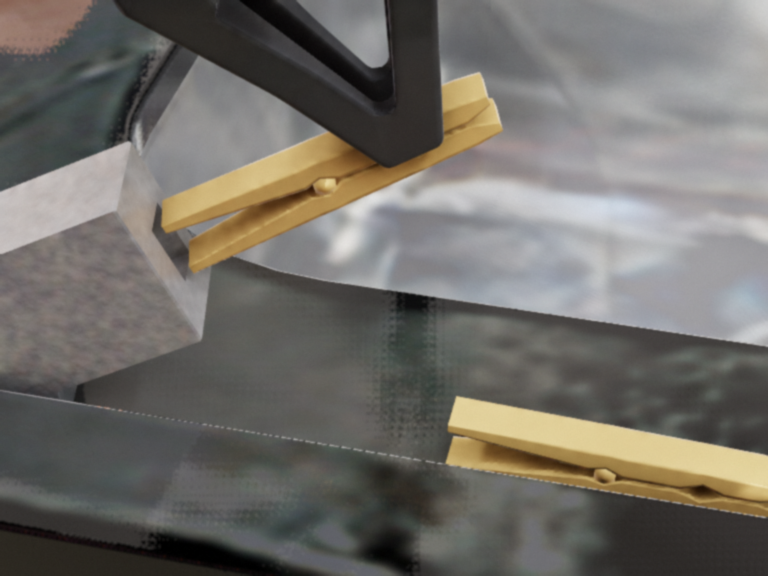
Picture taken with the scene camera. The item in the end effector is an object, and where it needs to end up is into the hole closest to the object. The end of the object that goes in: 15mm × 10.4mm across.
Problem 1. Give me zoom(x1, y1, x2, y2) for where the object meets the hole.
zoom(120, 80, 410, 370)
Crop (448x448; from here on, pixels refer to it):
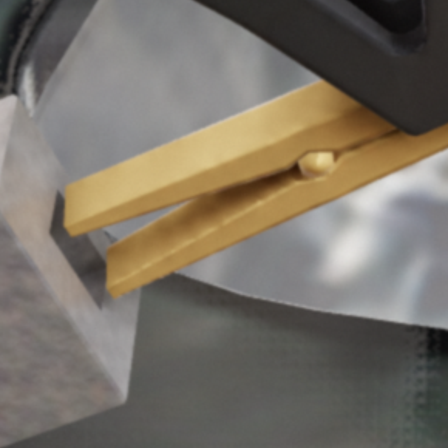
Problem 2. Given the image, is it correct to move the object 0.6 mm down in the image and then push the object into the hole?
No. Tilt the object's back end 3° down in the image and 4° closer to the camera, pivoting on its leading end. Then make that move, and slide it straight in.
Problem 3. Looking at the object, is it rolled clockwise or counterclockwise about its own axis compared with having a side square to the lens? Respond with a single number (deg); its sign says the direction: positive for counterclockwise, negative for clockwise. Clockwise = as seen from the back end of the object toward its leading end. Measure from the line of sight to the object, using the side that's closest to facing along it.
+32
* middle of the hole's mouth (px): (79, 250)
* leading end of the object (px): (89, 242)
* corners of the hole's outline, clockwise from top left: (57, 188), (108, 266), (101, 312), (49, 233)
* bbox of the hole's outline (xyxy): [49, 188, 108, 312]
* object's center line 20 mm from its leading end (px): (209, 190)
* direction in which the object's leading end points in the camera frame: [-0.91, 0.38, 0.19]
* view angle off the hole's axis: 69°
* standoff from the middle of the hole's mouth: 1.8 mm
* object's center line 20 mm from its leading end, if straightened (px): (209, 197)
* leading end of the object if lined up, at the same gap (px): (90, 246)
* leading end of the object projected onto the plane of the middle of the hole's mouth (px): (78, 246)
